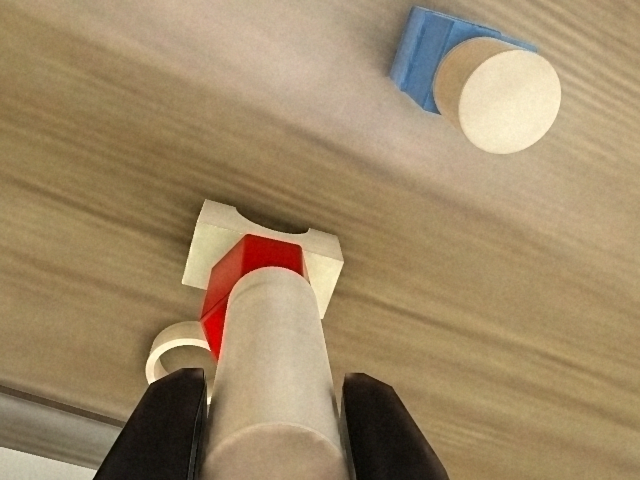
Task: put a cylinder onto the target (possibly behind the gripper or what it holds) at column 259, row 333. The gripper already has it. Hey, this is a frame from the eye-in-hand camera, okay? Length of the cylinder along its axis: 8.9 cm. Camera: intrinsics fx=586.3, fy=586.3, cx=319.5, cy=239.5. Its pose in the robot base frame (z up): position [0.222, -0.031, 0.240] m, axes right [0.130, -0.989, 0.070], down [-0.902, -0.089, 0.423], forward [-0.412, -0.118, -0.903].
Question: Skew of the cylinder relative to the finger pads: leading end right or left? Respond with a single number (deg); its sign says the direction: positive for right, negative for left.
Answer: 1

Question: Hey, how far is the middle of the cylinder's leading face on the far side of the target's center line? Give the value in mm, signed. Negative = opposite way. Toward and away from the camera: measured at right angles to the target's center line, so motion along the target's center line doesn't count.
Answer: -13.9

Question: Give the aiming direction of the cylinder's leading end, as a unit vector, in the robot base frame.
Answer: [-0.15, -0.02, -0.99]

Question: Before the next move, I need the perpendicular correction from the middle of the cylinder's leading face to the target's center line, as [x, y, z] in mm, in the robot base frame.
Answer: [-14.2, 3.4, 0.0]

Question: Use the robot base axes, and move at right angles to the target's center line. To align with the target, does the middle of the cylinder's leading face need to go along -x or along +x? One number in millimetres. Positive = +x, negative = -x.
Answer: -14.2

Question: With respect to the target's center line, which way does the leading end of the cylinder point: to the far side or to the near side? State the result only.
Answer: far side

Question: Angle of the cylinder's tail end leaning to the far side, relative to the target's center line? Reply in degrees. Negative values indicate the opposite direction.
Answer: -9

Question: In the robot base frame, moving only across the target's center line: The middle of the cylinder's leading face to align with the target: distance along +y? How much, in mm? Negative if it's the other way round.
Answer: 3.4
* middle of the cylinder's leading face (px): (272, 307)
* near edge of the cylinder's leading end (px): (274, 264)
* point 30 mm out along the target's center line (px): (256, 389)
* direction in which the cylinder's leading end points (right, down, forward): [-0.07, -0.28, 0.96]
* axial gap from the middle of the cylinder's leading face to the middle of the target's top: 4.8 mm
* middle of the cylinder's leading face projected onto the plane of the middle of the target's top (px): (272, 299)
